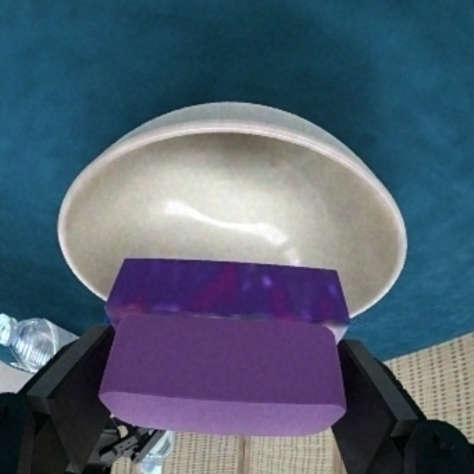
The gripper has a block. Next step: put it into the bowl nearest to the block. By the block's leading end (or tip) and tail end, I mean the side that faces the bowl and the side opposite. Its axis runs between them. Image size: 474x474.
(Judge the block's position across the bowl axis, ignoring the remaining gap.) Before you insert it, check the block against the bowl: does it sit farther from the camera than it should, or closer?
Closer
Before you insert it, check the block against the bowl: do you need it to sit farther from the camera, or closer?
Farther
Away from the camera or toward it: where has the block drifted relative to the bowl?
Toward it
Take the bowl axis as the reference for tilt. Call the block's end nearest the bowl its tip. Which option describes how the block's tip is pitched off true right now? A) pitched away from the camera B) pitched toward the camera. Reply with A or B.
A
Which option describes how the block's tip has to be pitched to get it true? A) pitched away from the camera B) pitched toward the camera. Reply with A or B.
B
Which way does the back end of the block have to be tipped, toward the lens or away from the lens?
Away from the lens
